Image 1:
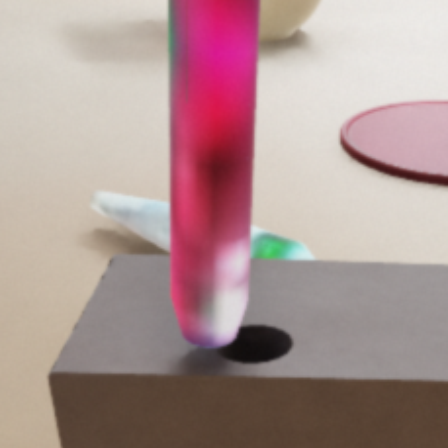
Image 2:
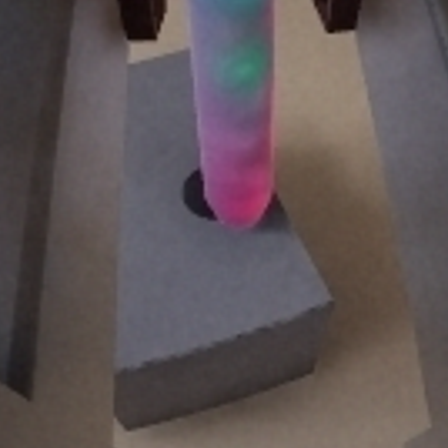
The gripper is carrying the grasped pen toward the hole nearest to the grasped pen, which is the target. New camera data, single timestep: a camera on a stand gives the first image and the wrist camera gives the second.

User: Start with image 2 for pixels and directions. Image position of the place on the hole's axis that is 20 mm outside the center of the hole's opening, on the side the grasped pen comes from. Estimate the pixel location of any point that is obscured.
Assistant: (212,134)

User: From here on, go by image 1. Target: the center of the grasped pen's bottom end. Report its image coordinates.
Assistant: (209,333)

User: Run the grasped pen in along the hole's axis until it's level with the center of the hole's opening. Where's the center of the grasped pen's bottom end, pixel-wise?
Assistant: (210,349)

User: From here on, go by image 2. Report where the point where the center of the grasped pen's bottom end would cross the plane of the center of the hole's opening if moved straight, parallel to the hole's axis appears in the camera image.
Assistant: (239,216)

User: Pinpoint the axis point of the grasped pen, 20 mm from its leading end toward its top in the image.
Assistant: (236,143)

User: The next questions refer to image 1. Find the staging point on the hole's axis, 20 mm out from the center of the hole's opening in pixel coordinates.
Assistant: (247,221)

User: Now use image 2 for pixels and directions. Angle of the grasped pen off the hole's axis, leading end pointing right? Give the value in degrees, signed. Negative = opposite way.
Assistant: 1

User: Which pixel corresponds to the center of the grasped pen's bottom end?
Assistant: (239,209)

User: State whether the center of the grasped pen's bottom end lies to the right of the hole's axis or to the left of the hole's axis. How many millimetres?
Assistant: 3.9 mm right

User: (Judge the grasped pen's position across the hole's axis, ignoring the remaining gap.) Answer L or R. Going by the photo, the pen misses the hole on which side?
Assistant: R

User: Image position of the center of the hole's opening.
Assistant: (215,191)

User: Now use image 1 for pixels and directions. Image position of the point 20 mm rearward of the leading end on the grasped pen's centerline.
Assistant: (211,209)

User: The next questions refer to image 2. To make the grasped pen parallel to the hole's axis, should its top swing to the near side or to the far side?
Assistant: near side

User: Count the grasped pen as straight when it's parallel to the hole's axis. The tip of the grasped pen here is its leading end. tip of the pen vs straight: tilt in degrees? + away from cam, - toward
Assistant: -5°

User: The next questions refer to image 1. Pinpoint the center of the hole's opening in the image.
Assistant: (254,343)

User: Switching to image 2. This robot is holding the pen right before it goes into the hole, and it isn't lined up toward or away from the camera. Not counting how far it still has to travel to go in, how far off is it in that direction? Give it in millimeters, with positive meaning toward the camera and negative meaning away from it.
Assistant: +5.3 mm

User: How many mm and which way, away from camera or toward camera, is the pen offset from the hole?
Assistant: 5.3 mm toward the camera.

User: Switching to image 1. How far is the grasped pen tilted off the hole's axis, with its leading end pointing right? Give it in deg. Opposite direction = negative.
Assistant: -5

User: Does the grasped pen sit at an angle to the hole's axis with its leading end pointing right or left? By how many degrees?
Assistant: 5 deg left
